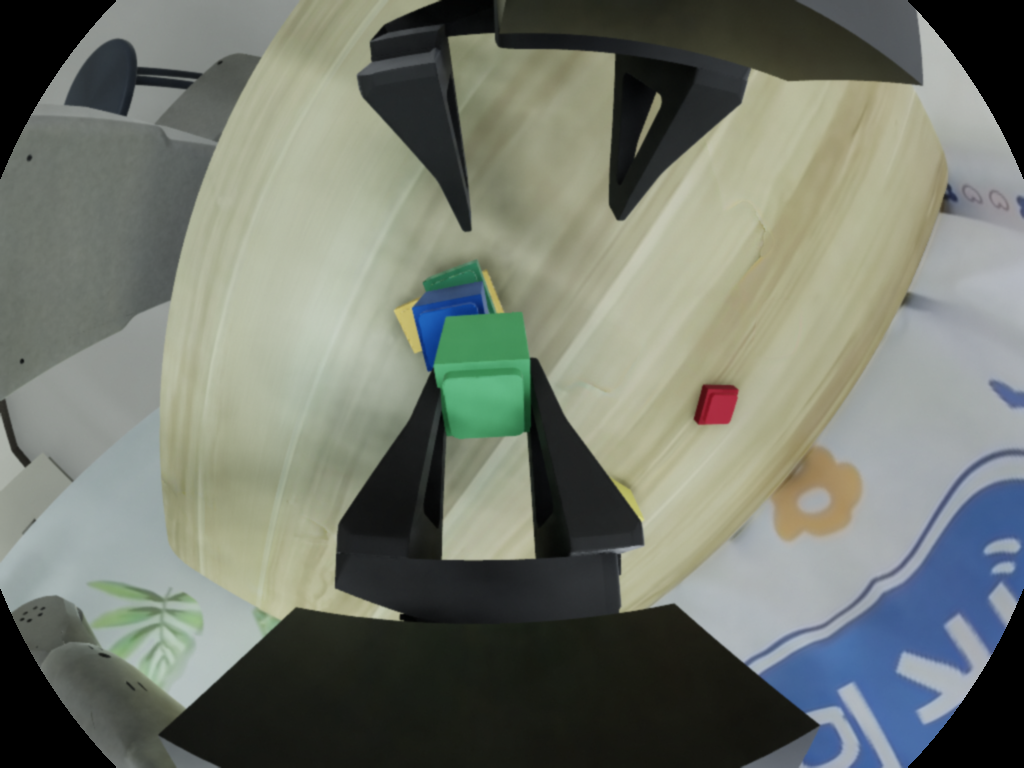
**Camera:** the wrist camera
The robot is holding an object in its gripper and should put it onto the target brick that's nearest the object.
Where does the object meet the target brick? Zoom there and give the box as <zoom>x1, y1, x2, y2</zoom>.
<zoom>370, 230, 630, 490</zoom>
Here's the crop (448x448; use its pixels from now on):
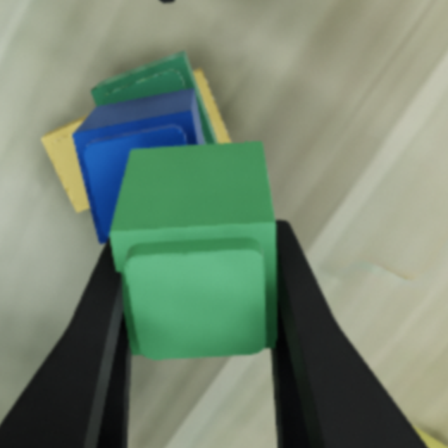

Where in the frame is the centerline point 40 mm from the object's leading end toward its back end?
(198, 299)

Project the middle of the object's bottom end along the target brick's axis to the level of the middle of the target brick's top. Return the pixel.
(200, 195)

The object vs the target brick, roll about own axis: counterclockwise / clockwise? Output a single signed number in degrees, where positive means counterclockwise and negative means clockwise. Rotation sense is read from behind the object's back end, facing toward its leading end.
-6

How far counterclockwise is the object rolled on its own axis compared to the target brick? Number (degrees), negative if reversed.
-6

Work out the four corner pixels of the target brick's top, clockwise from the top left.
(79, 145), (182, 125), (201, 224), (103, 241)

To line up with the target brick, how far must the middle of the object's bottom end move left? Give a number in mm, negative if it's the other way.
15.5

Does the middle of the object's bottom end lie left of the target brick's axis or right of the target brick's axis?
right

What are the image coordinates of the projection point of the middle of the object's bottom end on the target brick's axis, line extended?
(139, 190)

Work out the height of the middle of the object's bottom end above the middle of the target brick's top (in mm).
4.6 mm

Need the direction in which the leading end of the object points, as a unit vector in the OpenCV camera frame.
[-0.04, -0.57, 0.82]

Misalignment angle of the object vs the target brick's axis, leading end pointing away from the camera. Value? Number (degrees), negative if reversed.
-10

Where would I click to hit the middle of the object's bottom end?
(200, 201)

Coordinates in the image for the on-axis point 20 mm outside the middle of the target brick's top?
(133, 211)

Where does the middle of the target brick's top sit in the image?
(141, 185)

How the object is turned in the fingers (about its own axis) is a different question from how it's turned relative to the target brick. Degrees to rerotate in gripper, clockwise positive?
+4°
